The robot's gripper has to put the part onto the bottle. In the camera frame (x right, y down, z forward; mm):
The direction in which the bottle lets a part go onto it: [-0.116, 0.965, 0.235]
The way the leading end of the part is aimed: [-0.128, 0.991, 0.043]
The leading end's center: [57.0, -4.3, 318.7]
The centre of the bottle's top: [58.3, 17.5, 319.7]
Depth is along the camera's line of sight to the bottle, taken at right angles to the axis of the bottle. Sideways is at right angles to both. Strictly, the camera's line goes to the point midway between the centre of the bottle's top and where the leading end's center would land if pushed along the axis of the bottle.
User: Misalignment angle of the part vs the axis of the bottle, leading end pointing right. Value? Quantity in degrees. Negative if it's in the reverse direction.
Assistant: 2

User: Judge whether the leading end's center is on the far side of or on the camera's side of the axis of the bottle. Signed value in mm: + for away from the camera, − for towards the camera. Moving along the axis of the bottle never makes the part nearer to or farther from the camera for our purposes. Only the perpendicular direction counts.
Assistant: 3.3

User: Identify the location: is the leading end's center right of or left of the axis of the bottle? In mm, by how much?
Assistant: 4.6 mm left

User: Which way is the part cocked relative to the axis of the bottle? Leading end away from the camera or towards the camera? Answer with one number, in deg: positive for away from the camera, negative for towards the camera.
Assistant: -11
